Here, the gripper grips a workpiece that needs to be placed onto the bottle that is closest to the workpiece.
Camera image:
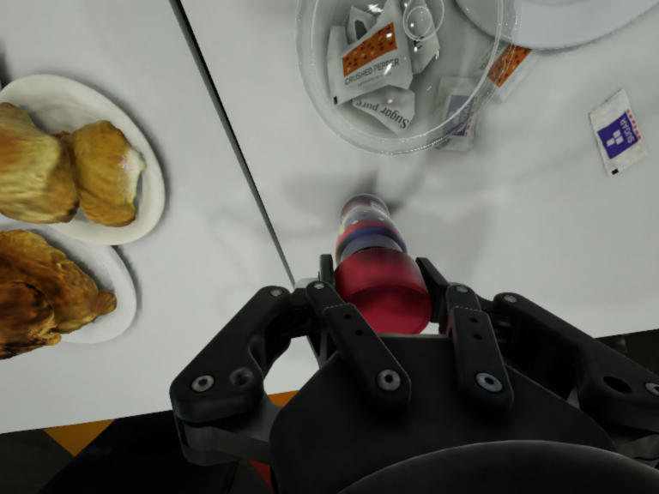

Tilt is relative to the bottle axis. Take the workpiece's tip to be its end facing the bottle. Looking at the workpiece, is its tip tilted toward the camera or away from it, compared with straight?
toward
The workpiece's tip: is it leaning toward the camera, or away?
toward
